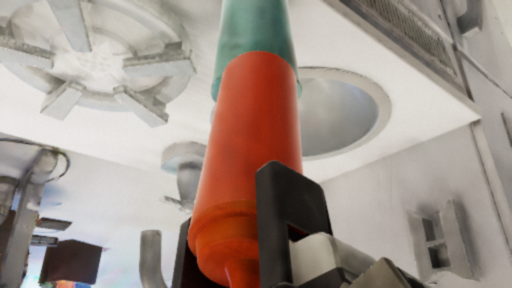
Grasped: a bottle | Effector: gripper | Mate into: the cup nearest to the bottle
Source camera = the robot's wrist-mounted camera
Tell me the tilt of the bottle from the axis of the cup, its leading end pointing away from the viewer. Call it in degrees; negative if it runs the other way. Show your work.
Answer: If it were straight, the bottle would be seen about 53° from end-on
It's seen about 33° from end-on
Its tail end leans 53 - 33 = 20° toward the viewer, so its leading end points away from the viewer
So: 20
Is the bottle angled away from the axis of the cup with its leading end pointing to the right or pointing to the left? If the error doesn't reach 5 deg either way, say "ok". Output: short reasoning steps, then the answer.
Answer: Leading end at (259, 83)
50 mm back along its center line: (253, 161)
If it were straight, that would be at (260, 187)
The difference has a component of 6.7 px to the left
At about 2.67 px/mm, that's 6.7 / 2.67 = 2.5 mm
Its tail end leans asin(2.5 / 50) = 3° that way, so its leading end points to the right
So: ok
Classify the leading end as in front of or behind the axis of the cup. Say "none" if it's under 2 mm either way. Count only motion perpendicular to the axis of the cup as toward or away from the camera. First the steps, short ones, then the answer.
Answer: Leading end at (259, 83), cup at (256, 94)
Gap along the axis ≈ 9.5 mm
Pushed straight in, it lands at (258, 67)
Its miss has a component of 27.6 px toward the viewer
Scale that way ≈ 1.24 px/mm
Offset = 27.6 / 1.24 = 22.3 mm
So: In front
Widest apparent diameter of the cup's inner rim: 87 px
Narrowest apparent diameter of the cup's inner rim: 50 px
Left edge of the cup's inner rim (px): (212, 95)
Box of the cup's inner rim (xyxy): [212, 67, 300, 117]
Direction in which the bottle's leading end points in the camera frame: [0.05, -0.67, 0.74]
